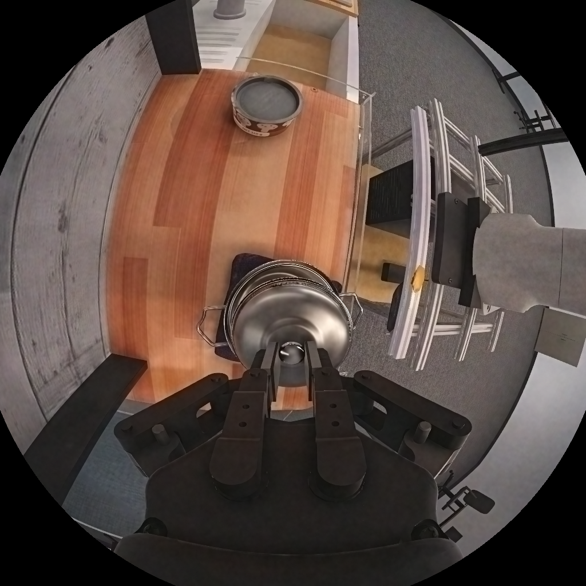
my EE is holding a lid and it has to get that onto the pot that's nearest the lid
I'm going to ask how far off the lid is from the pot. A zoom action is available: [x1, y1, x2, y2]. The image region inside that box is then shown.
[180, 210, 430, 460]
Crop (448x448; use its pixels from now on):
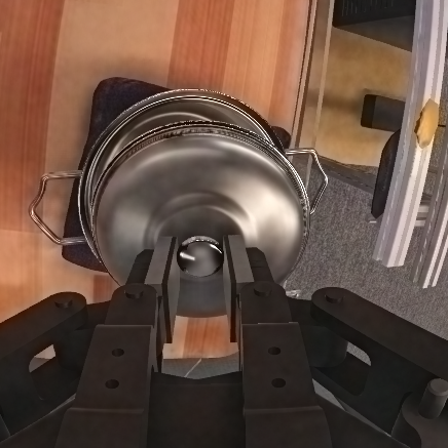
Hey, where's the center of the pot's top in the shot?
(190, 200)
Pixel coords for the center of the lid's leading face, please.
(200, 230)
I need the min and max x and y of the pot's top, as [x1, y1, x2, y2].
[81, 93, 286, 292]
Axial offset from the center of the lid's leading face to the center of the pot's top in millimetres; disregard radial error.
18.4 mm
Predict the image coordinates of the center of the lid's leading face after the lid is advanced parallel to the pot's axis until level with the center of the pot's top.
(189, 215)
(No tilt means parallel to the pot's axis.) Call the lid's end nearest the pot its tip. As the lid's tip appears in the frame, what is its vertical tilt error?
Tip tilted up
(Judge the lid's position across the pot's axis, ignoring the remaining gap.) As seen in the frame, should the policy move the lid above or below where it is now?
Above
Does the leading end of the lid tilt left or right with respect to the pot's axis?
Right
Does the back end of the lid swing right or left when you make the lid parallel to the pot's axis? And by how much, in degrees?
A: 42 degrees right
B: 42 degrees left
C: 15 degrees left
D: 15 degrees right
D
